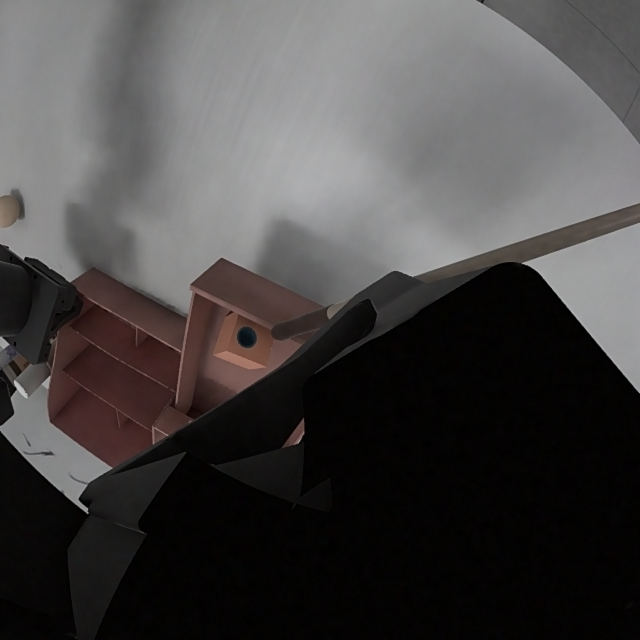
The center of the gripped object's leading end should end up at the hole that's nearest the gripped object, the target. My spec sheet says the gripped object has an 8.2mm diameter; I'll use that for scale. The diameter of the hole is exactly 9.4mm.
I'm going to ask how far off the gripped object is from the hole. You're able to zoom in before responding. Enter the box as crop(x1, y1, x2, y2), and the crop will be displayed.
crop(200, 270, 320, 390)
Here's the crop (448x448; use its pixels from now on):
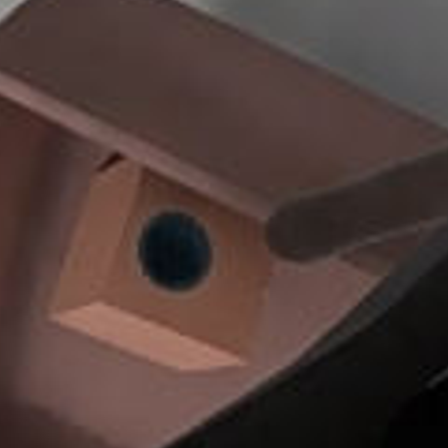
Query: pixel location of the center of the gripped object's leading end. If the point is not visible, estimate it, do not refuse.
(289, 235)
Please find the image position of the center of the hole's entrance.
(175, 251)
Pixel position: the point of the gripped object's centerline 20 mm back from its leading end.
(367, 209)
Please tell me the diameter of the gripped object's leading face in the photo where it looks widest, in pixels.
60
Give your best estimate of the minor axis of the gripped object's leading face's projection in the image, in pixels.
53
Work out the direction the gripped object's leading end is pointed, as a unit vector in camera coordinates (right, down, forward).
[-0.53, 0.17, 0.83]
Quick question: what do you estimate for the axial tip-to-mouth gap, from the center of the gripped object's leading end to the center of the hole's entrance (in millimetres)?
26.6
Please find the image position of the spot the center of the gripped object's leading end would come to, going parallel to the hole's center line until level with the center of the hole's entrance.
(197, 263)
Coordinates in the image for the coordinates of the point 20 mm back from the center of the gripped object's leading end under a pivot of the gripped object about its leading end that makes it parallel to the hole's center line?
(380, 206)
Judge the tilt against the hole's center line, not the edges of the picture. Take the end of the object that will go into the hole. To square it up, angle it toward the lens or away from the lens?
Toward the lens
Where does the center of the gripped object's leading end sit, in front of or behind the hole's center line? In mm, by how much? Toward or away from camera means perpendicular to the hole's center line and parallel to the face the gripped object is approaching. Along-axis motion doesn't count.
2.8 mm behind
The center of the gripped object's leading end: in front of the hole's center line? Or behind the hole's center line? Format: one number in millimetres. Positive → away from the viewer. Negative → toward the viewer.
+2.8
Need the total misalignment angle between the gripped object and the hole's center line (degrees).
5
